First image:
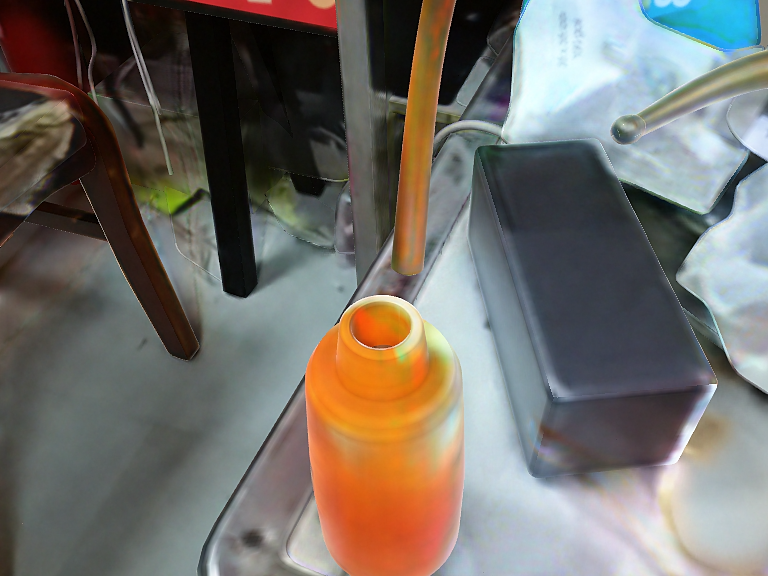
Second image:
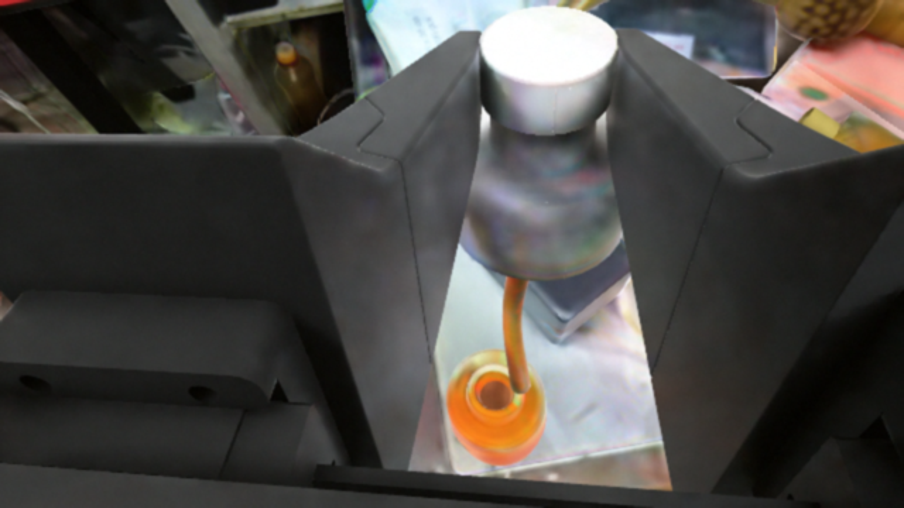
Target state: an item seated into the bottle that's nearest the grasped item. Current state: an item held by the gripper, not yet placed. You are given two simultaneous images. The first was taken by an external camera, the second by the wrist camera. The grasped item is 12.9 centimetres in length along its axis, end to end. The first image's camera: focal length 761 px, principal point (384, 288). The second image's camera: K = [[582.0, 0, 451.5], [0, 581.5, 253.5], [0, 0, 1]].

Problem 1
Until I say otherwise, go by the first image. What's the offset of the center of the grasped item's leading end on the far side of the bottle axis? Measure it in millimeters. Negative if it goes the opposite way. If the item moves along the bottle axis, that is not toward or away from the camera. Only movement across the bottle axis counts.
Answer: -7.3
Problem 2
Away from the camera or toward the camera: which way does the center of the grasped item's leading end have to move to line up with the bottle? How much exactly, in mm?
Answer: away, 7.3 mm
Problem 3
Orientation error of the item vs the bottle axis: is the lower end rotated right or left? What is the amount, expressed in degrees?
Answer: left, 9 deg
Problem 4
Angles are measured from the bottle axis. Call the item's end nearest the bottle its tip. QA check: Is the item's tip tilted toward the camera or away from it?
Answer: The tip is tilted 13° toward the camera.
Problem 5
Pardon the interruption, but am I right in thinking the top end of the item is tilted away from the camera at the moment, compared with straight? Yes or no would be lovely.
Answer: Yes
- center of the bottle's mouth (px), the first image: (381, 324)
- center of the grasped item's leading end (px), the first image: (406, 270)
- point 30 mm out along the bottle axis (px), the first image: (376, 230)
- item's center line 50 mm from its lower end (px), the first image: (448, 26)
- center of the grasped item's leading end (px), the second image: (520, 386)
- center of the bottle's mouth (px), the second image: (494, 389)
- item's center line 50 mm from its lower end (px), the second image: (524, 304)
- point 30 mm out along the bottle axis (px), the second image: (492, 375)
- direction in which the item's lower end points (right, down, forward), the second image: [0.07, 0.61, 0.79]
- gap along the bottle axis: 25.3 mm
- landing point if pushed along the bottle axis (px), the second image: (518, 397)
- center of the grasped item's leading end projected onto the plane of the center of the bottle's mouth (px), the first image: (406, 347)
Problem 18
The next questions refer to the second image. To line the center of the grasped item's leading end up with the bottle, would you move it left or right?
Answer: left
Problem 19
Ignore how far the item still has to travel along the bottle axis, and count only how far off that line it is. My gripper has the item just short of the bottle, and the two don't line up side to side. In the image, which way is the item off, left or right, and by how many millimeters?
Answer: Right, 9.0 mm
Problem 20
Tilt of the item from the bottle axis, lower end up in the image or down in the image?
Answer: down
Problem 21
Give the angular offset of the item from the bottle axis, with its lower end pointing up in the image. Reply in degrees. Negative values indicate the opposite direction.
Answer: -16
